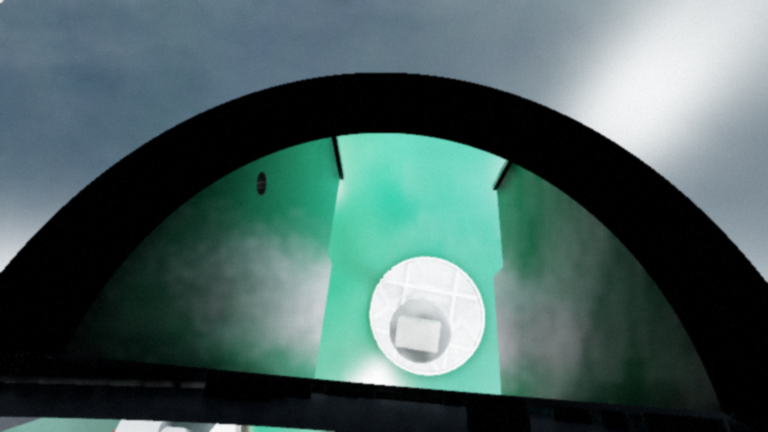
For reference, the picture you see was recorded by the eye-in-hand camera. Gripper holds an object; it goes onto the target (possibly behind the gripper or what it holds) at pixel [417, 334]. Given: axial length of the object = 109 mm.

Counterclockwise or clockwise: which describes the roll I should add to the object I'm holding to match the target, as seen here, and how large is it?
Clockwise, 6°.
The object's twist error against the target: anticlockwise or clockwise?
The twist error is anticlockwise.
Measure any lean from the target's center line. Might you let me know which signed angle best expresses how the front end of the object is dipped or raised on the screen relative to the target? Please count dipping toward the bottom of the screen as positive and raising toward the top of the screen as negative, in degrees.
+15°
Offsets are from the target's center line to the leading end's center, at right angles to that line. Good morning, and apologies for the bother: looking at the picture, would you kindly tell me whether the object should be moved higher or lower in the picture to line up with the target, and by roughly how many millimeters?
Lower, by 5.1 mm
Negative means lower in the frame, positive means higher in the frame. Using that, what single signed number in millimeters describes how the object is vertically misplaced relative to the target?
+5.1 mm
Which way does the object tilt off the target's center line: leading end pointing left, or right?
Left
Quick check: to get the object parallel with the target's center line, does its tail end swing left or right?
Left
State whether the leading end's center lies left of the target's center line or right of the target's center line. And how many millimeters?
Left, 2.1 mm
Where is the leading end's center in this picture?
(409, 330)
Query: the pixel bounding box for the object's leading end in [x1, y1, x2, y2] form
[305, 263, 509, 410]
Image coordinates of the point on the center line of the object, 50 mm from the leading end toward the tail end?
(426, 291)
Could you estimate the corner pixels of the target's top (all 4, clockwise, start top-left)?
(398, 315), (442, 323), (437, 354), (393, 346)
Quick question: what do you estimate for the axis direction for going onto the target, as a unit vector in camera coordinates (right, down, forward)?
[0.11, 0.21, 0.97]
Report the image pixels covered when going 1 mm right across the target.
2.4
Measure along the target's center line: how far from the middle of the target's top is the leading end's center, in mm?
Hard to tell when looking along the axis: probably 24 to 41 mm. A side view would help.
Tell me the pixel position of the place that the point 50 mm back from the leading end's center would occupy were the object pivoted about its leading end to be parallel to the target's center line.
(399, 359)
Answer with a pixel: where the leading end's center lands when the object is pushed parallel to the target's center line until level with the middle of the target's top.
(412, 322)
